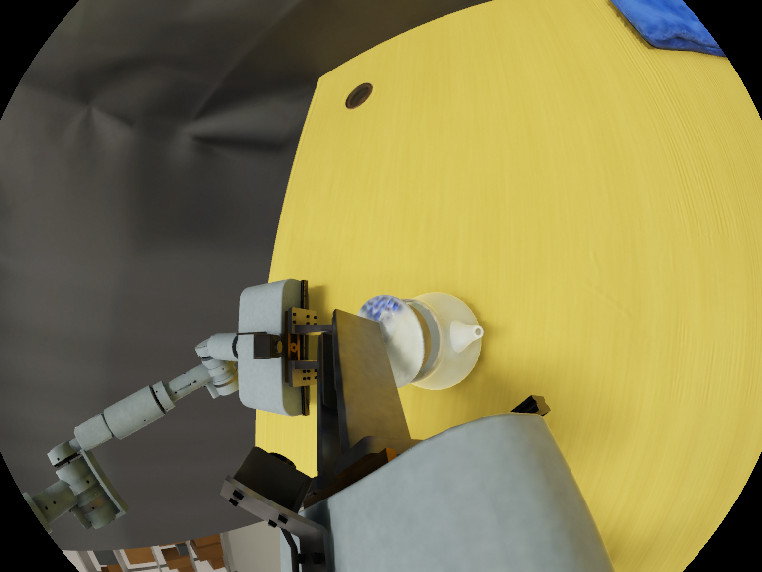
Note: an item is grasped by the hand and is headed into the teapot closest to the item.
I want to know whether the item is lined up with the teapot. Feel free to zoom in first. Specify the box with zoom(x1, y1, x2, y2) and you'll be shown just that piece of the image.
zoom(340, 250, 500, 410)
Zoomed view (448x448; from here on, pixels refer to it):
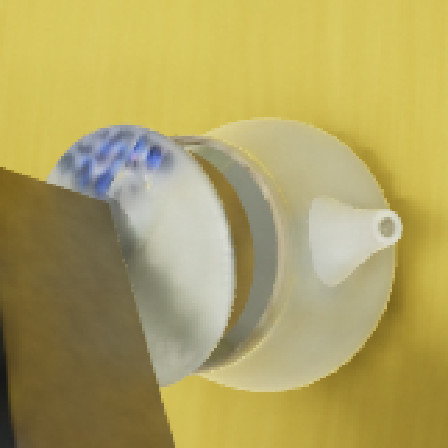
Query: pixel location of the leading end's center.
(167, 251)
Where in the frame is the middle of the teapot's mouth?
(174, 254)
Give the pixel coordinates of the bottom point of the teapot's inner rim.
(172, 366)
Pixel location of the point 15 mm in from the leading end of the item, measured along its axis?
(126, 258)
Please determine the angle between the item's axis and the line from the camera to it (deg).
40.4 degrees
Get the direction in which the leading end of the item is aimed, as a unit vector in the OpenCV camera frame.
[0.69, 0.03, 0.73]
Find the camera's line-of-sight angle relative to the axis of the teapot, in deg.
32.6 degrees
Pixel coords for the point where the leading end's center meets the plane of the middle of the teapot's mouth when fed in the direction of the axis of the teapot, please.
(183, 251)
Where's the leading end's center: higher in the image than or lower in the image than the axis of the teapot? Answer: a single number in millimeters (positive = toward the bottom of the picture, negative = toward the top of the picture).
-0.7
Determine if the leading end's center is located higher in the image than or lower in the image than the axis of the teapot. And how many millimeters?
Higher, 0.7 mm
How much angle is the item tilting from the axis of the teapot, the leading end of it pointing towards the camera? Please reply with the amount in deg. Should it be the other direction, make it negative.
6.8
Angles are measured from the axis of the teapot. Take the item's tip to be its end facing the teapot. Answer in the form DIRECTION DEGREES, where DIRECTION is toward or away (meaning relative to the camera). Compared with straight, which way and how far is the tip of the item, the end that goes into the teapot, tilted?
toward 6.8
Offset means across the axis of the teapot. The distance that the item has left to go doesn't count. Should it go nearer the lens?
No
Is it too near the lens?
Yes
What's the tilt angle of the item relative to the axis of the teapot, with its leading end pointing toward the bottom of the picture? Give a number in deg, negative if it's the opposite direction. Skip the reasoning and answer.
-7.1
